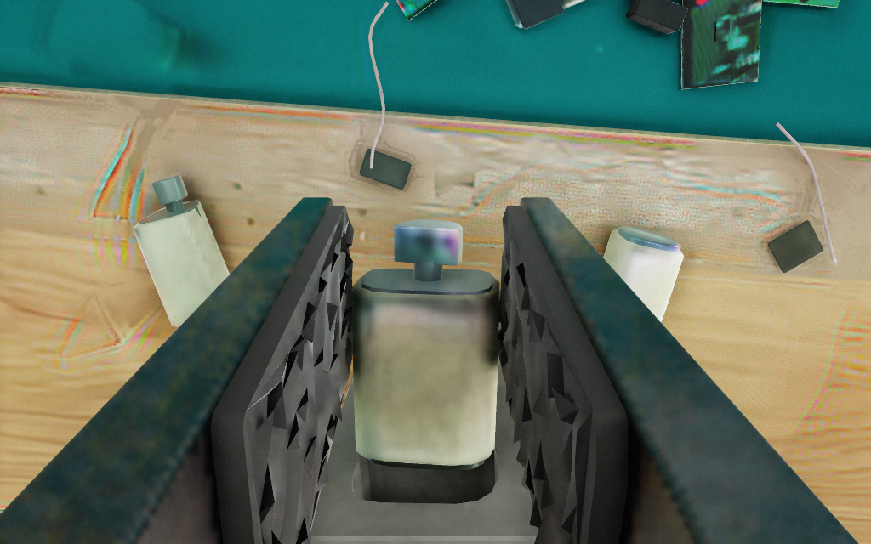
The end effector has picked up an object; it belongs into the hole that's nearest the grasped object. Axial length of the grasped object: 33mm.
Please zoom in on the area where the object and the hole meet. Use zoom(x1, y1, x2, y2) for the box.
zoom(210, 74, 680, 544)
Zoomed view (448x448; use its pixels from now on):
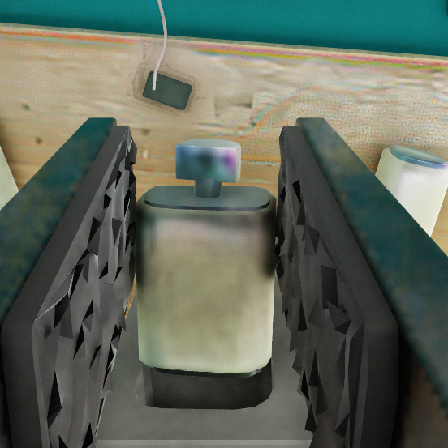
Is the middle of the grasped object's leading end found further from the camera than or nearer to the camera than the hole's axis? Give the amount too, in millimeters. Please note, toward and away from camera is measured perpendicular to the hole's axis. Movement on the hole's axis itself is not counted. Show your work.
Leading end at (205, 359), hole at (205, 379)
Gap along the axis ≈ 3.5 mm
Pushed straight in, it lands at (207, 378)
Its miss has a component of 0.7 px further from the camera
Scale that way ≈ 3.98 px/mm
Offset = 0.7 / 3.98 = 0.2 mm
Final answer: further, 0.2 mm
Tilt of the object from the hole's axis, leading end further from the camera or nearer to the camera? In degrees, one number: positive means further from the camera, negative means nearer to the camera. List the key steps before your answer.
If it were straight, the object would be seen about 55° from end-on
It's seen about 60° from end-on
Its rear end leans 60 - 55 = 5° further from the camera, so its leading end points nearer to the camera
Final answer: -5
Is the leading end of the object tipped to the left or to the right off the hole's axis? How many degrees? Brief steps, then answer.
Leading end at (205, 359)
30 mm back along its center line: (207, 169)
If it were straight, that would be at (194, 173)
The difference has a component of 13.4 px to the right
At about 7.18 px/mm, that's 13.4 / 7.18 = 1.9 mm
Its rear end leans asin(1.9 / 30) = 4° that way, so its leading end points to the left
Final answer: left, 4°
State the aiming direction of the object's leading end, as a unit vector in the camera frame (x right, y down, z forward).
[-0.01, 0.97, 0.26]
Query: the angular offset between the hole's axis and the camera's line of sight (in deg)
54°
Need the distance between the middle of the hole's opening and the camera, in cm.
10.2 cm
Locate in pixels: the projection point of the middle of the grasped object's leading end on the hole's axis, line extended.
(204, 360)
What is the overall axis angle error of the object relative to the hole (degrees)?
6°
